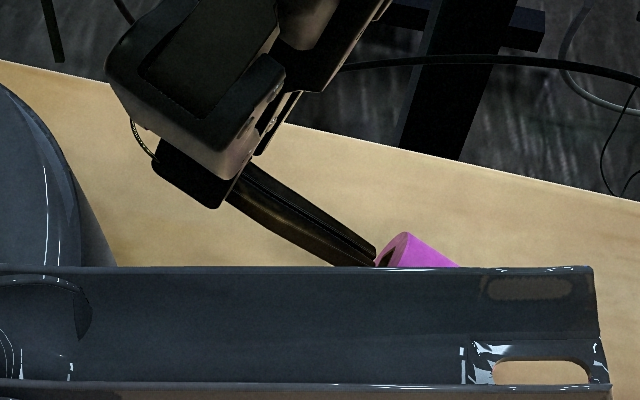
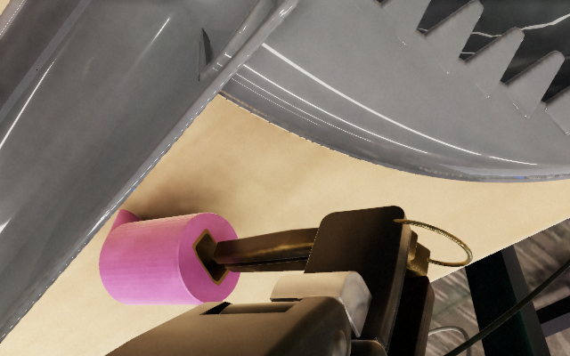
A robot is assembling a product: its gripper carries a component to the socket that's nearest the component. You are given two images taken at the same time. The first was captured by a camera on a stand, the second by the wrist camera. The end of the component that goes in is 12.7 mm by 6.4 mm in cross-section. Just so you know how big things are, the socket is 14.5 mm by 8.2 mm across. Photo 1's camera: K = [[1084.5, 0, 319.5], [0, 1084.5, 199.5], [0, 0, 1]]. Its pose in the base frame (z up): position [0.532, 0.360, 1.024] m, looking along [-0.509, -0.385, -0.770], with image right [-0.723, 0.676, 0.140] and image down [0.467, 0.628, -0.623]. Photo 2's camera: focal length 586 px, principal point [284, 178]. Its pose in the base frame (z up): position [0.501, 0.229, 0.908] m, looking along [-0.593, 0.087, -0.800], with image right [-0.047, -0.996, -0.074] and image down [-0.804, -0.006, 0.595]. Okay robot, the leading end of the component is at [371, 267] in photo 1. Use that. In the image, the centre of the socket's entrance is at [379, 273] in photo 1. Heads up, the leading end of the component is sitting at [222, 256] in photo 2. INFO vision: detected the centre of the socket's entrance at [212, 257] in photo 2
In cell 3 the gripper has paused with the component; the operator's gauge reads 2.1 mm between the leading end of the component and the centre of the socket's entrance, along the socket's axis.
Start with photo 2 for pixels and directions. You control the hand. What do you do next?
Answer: Roll the component 19 deg clockwise, as seen from its tail end. Move the component 2 mm toward the viewer. Then slide it straight in.
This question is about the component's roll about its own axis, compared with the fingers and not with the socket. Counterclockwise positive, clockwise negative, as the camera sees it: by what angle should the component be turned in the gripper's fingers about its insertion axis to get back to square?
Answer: -14°
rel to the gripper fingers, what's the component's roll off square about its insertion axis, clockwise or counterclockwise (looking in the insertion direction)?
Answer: counterclockwise
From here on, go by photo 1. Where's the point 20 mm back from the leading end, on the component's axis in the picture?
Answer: [314, 228]
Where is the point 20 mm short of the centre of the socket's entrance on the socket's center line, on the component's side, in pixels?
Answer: [320, 235]
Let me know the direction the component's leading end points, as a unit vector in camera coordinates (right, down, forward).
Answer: [0.82, 0.55, 0.16]
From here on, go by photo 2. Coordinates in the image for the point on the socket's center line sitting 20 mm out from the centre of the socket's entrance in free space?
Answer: [261, 254]
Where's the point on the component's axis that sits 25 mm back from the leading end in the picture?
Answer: [285, 253]
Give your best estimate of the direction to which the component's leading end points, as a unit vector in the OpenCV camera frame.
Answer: [-0.79, 0.12, 0.60]
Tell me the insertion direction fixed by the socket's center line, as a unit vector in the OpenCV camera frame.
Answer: [-0.80, 0.13, 0.59]
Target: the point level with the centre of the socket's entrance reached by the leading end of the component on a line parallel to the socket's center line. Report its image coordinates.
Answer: [217, 257]
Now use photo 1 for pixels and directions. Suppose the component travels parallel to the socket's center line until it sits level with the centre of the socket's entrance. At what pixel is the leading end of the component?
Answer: [377, 271]
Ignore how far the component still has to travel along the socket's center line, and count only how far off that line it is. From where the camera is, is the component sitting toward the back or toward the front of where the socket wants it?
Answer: back
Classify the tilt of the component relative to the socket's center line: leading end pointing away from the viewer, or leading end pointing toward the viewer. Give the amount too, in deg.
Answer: 1 deg away
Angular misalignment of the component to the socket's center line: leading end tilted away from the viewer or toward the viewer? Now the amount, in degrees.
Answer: 1 deg away
